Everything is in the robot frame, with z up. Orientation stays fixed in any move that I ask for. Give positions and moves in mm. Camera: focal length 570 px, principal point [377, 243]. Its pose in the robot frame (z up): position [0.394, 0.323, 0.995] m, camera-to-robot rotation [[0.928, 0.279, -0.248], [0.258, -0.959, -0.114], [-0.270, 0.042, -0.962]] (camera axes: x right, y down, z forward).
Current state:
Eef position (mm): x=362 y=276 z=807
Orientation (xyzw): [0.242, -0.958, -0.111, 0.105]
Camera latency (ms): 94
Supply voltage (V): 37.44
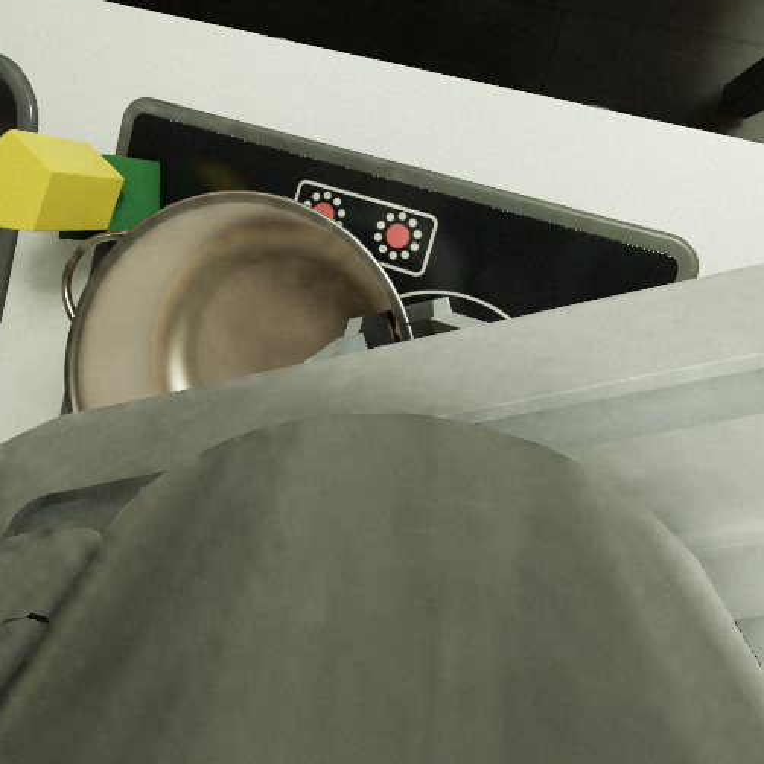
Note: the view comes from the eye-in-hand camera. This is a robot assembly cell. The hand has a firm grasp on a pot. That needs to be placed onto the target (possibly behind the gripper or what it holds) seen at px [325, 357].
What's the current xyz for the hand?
x=362 y=276 z=807

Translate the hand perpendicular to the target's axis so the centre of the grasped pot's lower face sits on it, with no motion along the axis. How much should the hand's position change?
x=7 y=-8 z=0
